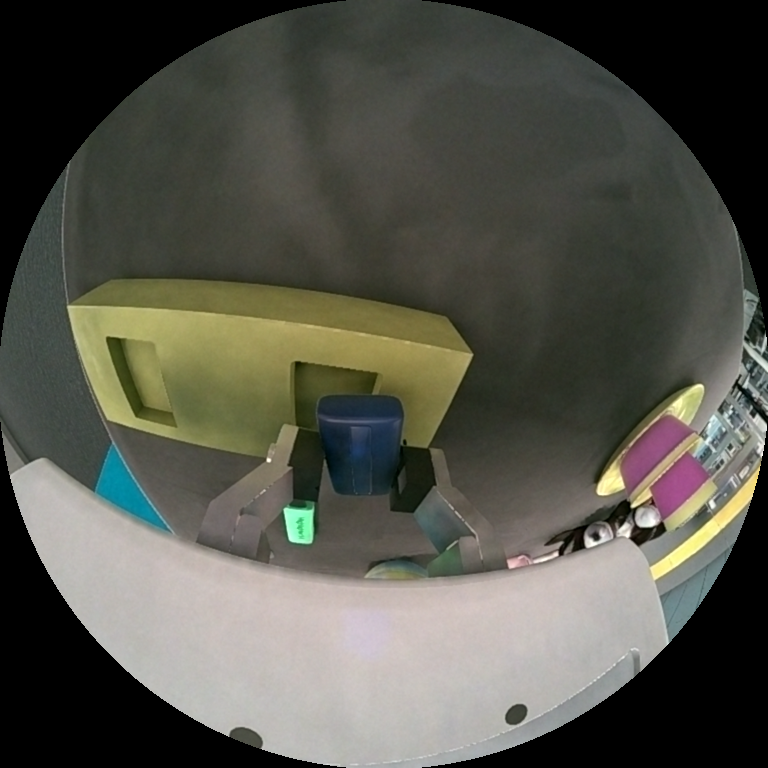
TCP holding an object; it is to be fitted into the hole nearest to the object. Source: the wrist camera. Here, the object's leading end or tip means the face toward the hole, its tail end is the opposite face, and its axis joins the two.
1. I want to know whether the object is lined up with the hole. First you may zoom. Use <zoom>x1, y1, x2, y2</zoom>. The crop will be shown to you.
<zoom>260, 310, 500, 550</zoom>
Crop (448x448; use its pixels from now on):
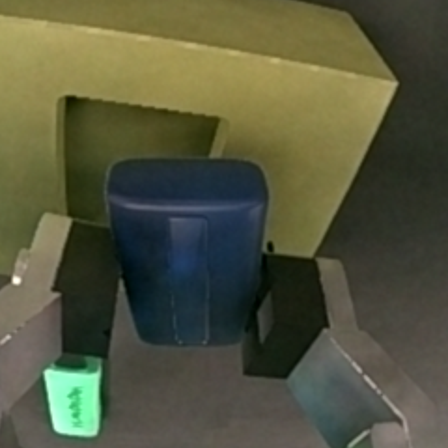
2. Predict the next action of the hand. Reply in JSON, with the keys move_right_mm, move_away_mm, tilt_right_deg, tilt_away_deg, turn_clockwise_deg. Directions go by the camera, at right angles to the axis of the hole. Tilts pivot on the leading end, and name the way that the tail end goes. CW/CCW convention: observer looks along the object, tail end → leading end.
{"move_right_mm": -10.9, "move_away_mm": -3.7, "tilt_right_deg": 4, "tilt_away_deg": 4, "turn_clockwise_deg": 12}
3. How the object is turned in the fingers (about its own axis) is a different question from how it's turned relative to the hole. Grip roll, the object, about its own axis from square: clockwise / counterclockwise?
Counterclockwise
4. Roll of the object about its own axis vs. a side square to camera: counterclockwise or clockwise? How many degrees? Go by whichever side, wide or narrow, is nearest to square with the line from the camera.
Counterclockwise, 3°
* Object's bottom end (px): (188,237)
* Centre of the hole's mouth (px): (130,199)
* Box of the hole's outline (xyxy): [55, 93, 232, 275]
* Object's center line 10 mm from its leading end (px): (186,278)
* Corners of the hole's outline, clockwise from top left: (57,93), (232,118), (186,275), (55,260)
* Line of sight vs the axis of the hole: 44°
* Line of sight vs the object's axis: 44°
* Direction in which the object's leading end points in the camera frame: [-0.03, -0.54, 0.84]
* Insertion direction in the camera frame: [-0.09, -0.60, 0.80]
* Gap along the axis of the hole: 6 mm
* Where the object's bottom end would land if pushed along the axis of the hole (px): (187,215)
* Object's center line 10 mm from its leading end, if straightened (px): (190,280)
